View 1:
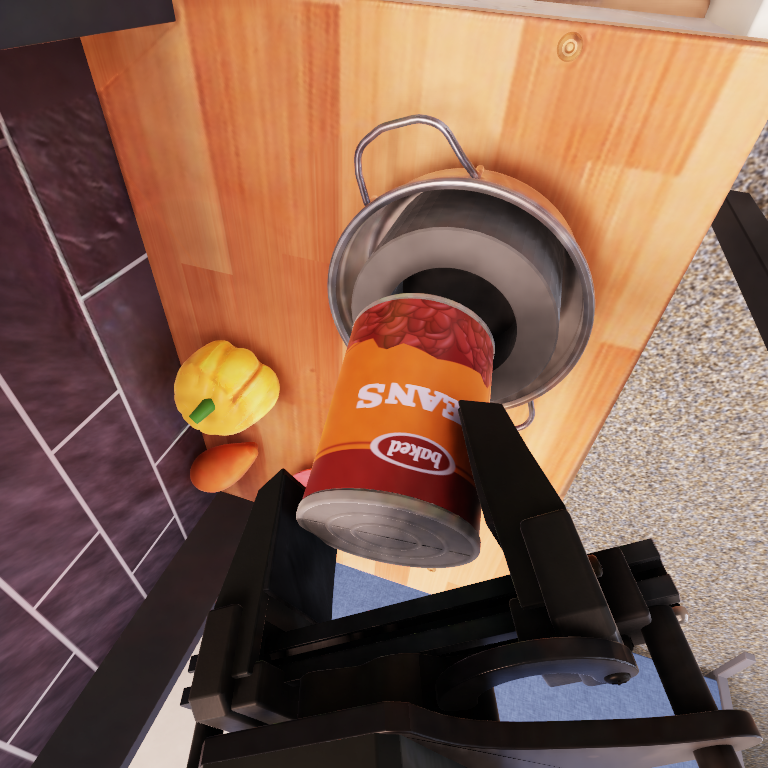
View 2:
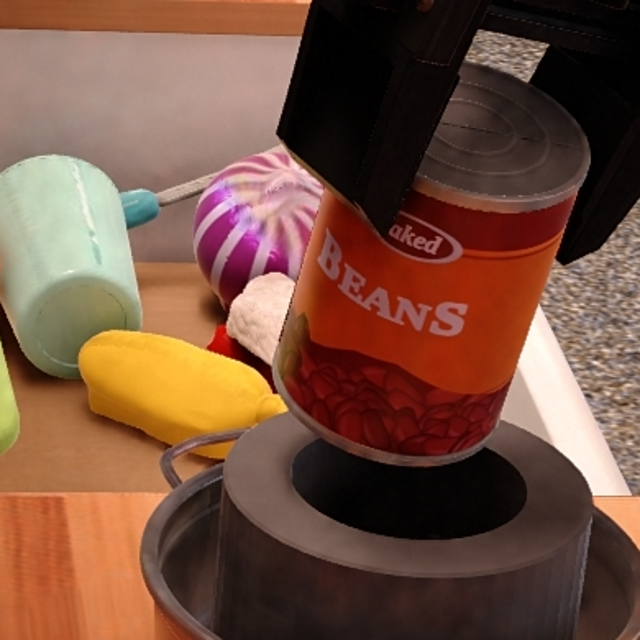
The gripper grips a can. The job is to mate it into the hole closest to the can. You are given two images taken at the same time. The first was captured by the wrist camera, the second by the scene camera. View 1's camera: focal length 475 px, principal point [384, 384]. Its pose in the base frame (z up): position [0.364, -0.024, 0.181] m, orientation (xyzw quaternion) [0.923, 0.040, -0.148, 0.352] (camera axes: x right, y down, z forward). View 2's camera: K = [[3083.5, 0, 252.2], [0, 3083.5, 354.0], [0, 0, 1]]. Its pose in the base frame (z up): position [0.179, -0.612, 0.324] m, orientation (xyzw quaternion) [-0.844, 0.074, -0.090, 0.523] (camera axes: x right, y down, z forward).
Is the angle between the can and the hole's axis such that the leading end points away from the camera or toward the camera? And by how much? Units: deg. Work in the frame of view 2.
11° away

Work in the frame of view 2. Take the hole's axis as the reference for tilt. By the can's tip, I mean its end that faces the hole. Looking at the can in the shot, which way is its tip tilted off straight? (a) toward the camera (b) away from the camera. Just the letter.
b

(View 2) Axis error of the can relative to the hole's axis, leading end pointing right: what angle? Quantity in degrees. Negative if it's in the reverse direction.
-10

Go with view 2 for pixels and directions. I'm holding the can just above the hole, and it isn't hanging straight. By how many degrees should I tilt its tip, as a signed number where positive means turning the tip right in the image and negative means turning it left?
10°

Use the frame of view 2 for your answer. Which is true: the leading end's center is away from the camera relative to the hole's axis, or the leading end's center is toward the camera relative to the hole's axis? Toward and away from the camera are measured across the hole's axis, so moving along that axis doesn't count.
Away

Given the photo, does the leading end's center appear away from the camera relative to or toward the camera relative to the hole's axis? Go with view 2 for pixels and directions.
Away

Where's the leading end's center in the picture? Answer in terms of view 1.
[422, 344]

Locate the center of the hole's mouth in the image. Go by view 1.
[448, 328]

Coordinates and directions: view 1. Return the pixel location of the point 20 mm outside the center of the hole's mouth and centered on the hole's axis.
[435, 364]

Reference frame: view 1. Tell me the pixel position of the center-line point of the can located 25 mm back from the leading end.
[409, 411]

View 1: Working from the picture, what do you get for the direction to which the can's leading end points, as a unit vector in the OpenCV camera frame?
[0.19, -0.80, 0.56]

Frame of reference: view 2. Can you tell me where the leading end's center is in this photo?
[385, 391]

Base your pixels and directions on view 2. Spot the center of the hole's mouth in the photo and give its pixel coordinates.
[408, 480]

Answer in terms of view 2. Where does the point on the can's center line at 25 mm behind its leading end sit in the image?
[418, 287]

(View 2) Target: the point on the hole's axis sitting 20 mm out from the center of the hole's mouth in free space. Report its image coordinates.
[418, 387]

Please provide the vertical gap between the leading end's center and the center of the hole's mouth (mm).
17.1

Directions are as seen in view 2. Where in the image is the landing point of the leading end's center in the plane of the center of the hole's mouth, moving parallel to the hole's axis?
[377, 470]

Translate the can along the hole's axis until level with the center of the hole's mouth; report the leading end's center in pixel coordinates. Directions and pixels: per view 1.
[434, 315]

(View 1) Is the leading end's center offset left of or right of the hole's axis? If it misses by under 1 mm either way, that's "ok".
Left

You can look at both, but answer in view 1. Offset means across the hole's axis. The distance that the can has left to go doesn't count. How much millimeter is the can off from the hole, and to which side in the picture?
6.0 mm to the left
